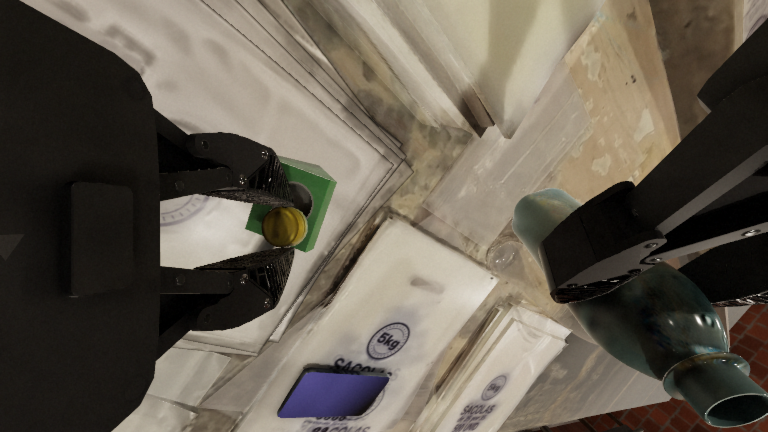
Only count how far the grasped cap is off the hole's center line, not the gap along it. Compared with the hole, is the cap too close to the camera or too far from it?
Too far
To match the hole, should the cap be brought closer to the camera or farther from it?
Closer
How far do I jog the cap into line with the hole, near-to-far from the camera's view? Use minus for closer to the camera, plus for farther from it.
-3.2 mm
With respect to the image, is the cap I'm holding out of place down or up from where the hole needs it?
down
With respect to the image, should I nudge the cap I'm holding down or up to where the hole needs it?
up
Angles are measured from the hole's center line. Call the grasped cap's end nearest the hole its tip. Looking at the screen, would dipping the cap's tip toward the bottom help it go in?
No
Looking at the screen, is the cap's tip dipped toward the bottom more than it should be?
Yes
